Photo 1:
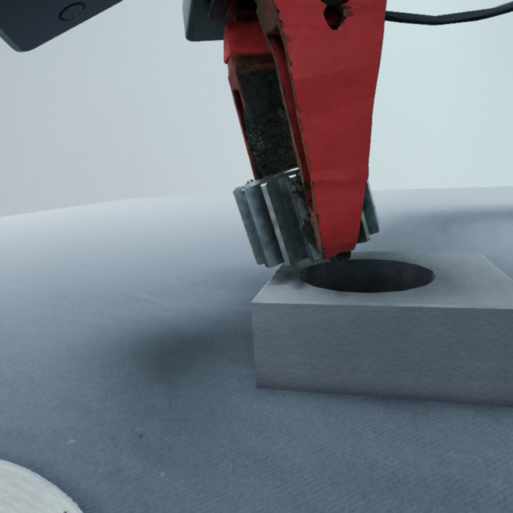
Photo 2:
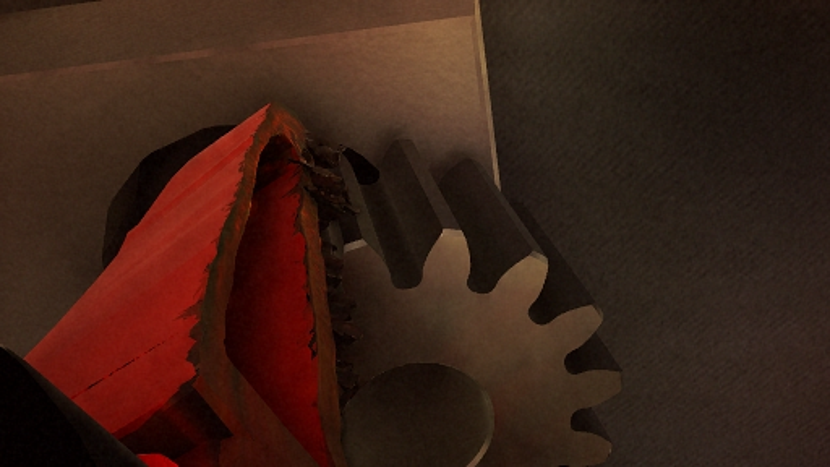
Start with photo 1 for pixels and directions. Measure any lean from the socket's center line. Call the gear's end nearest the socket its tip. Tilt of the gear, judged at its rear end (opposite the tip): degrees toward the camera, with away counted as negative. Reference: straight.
4°

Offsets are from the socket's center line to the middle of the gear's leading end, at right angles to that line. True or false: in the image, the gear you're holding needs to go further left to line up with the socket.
False

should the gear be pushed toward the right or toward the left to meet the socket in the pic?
toward the right

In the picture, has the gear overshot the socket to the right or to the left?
It has overshot to the left.

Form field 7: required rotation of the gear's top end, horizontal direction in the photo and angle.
Right, 14°

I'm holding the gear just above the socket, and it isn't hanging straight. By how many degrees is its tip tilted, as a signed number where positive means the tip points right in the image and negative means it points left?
14°

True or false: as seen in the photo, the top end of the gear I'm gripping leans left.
True
